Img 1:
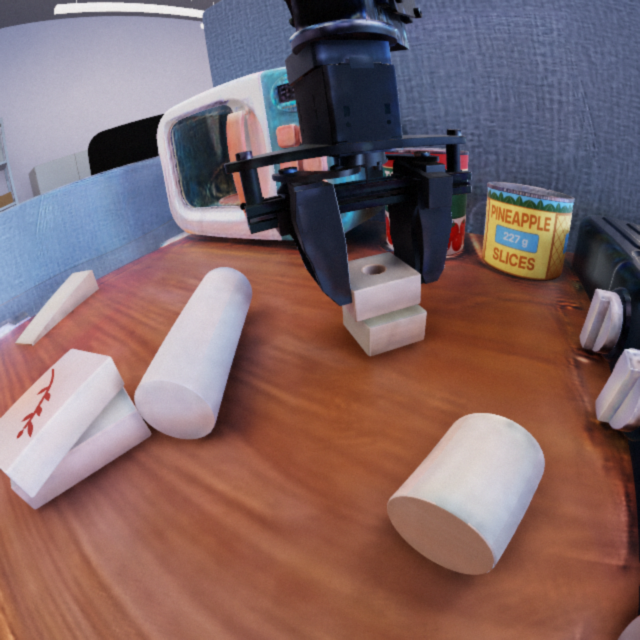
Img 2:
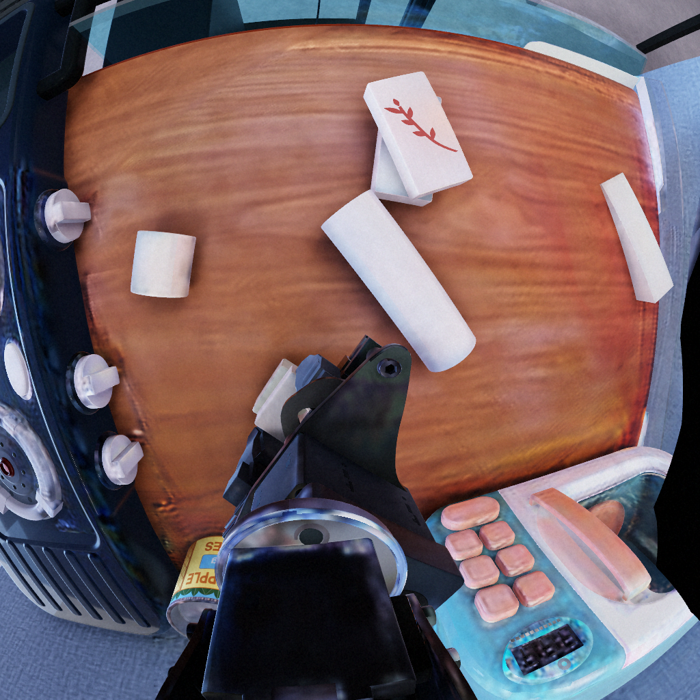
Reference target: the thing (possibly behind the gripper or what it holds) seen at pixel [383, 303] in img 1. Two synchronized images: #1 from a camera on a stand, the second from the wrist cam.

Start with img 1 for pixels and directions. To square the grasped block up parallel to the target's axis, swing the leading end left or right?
left
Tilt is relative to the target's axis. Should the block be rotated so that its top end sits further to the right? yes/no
yes
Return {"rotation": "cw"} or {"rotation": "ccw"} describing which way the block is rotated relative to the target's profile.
{"rotation": "cw"}
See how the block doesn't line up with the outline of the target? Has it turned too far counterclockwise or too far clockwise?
clockwise
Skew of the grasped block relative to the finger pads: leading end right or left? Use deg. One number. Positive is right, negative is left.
-0.1
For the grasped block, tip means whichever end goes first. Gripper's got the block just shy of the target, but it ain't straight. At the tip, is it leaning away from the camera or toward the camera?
Away
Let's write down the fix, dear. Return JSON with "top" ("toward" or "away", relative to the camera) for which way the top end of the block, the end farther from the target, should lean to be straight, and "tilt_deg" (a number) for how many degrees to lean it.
{"top": "away", "tilt_deg": 1.8}
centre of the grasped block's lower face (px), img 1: (375, 297)
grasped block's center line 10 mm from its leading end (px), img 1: (374, 278)
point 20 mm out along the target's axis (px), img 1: (383, 263)
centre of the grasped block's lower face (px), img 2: (298, 405)
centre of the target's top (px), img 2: (291, 404)
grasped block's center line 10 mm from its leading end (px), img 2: (298, 412)
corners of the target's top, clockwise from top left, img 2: (281, 364), (332, 396), (300, 440), (250, 411)
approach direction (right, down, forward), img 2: [-0.11, -0.22, 0.97]
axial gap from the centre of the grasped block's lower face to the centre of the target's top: 2.2 mm
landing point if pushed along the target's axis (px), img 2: (298, 404)
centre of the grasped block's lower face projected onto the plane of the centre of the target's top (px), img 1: (375, 301)
